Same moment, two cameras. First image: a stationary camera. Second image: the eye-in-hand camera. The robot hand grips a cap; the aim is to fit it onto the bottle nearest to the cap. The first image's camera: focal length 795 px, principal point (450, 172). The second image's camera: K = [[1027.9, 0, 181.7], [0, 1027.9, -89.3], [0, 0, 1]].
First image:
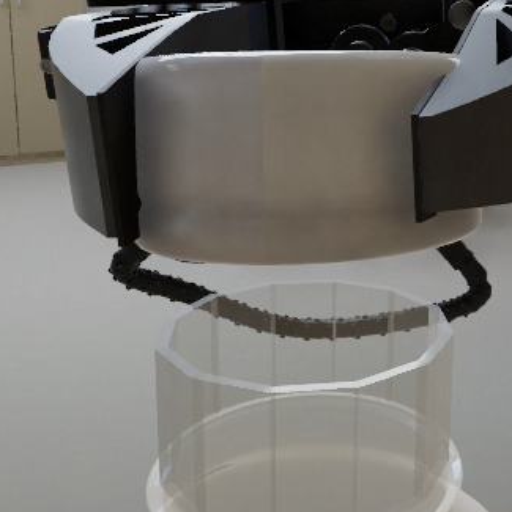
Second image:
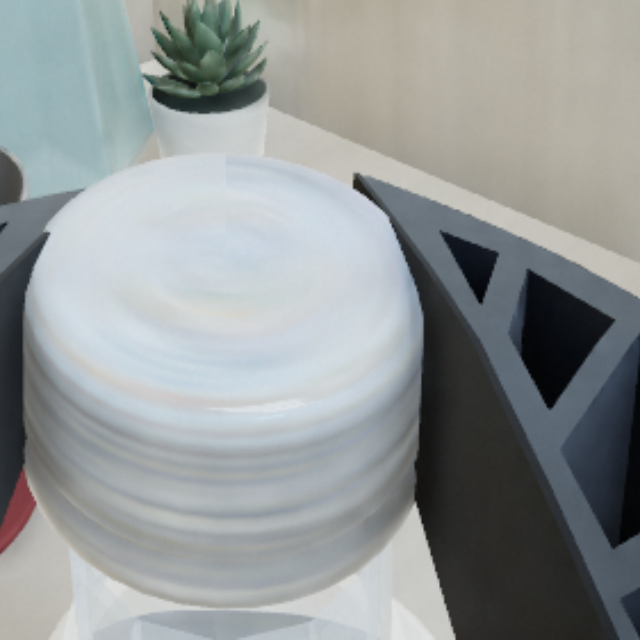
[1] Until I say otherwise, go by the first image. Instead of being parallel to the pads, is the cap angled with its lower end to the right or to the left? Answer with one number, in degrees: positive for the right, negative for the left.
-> 0
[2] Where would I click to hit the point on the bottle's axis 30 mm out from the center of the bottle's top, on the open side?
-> (310, 79)
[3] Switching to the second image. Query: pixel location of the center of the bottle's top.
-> (225, 500)
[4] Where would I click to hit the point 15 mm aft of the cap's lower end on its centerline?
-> (223, 303)
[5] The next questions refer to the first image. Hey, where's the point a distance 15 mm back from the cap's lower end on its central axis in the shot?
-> (308, 104)
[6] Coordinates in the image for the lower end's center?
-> (312, 227)
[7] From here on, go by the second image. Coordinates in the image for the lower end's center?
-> (221, 422)
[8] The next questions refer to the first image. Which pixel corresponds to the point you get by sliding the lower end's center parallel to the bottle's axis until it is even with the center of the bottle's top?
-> (312, 319)
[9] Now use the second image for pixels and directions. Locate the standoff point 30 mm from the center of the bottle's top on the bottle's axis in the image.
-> (213, 257)
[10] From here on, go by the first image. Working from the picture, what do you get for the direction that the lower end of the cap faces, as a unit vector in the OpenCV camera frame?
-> [0.02, 0.99, 0.11]
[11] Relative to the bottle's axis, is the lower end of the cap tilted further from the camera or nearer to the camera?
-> Nearer
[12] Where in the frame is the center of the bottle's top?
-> (309, 325)
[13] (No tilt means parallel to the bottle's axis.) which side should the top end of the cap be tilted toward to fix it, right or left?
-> right
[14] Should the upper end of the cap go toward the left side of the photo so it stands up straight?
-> No
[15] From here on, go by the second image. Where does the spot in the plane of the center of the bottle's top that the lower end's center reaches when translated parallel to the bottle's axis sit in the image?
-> (225, 515)
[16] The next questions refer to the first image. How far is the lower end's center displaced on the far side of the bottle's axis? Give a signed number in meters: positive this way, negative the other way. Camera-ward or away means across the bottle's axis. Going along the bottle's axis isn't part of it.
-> 0.0019
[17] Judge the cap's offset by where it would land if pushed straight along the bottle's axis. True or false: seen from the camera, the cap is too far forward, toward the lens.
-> False
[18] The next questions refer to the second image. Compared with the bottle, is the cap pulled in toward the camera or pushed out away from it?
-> Pulled in
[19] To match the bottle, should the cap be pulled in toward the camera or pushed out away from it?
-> Pushed out
